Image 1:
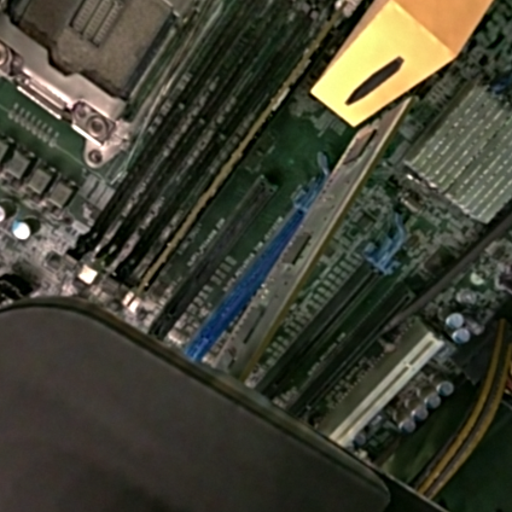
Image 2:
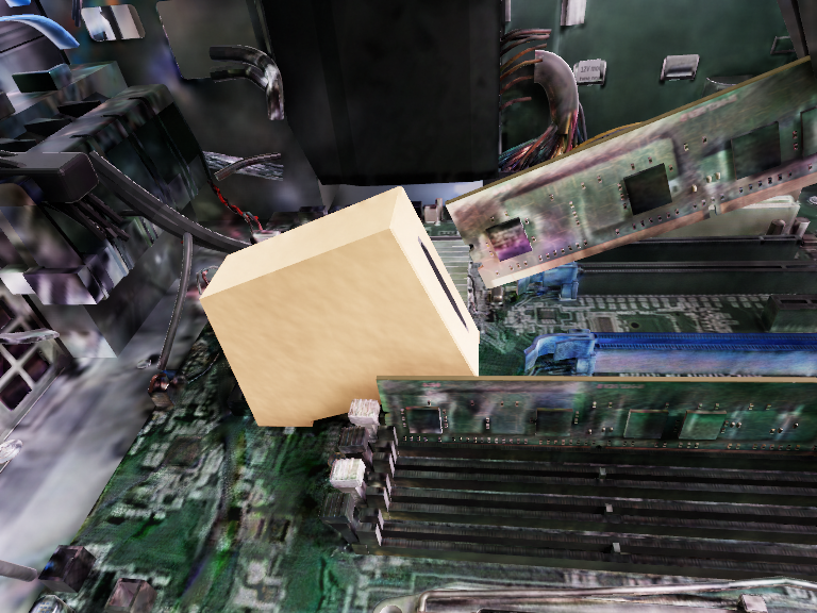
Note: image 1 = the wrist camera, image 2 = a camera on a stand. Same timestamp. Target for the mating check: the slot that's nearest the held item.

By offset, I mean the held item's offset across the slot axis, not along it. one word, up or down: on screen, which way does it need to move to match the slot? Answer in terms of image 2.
down
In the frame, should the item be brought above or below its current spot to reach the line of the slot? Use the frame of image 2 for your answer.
Below
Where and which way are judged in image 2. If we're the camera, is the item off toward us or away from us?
away from us
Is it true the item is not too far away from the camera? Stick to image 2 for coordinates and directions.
No
